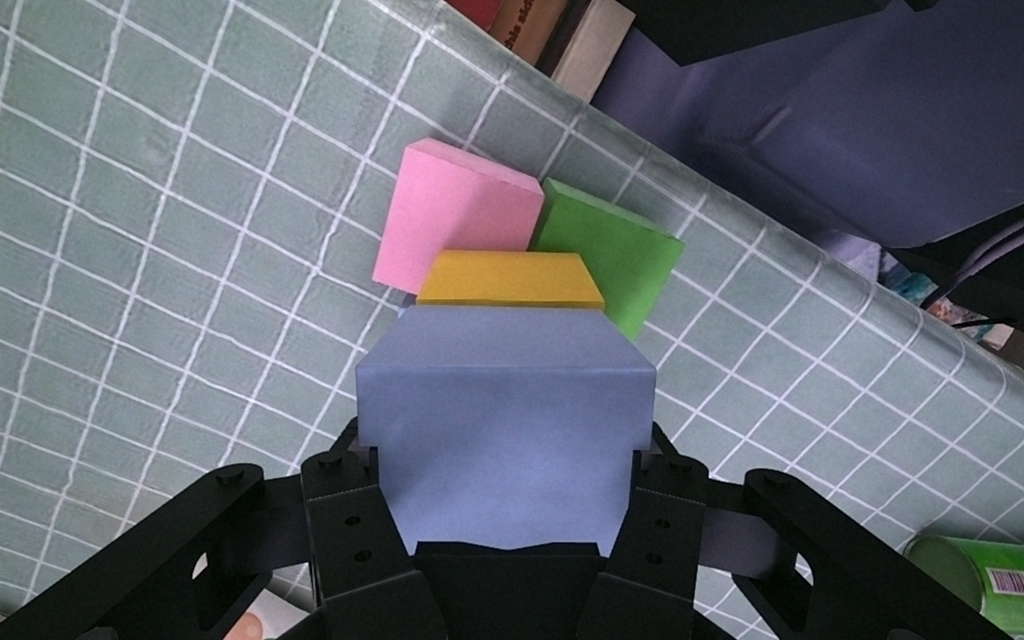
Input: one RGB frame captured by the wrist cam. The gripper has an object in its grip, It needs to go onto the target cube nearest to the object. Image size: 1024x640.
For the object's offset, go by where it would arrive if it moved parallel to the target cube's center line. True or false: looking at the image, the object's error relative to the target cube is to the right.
False
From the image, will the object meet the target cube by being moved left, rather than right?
No
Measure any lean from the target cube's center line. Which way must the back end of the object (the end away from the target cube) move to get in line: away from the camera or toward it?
Away from the camera
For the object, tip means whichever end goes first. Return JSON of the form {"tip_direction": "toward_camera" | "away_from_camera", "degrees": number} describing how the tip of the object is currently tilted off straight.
{"tip_direction": "away_from_camera", "degrees": 9}
